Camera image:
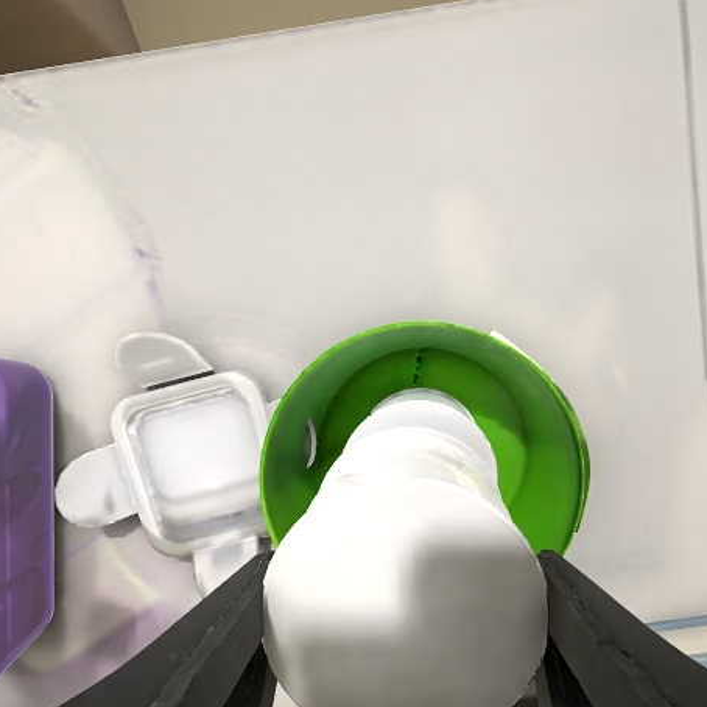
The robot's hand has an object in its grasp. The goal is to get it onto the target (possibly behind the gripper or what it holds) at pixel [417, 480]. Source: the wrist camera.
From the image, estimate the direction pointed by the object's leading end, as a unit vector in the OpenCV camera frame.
[0.00, -0.13, 0.99]

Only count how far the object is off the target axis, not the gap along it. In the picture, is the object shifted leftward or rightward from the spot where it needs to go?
It's shifted leftward.

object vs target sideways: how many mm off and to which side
2 mm, left

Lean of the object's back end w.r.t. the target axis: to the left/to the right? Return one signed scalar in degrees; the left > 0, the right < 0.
-1

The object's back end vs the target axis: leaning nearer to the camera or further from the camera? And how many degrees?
further, 1°

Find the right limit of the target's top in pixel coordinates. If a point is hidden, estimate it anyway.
(499, 486)

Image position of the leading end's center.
(409, 518)

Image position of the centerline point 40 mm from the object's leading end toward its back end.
(405, 602)

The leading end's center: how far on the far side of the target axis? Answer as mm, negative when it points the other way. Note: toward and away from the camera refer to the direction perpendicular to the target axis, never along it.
+4

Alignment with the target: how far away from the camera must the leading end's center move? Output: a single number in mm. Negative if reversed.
-4

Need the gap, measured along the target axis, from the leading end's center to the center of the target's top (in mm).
22 mm

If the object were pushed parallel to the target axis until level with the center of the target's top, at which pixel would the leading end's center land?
(411, 493)

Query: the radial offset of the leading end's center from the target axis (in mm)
4 mm

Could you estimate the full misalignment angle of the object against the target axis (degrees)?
2°
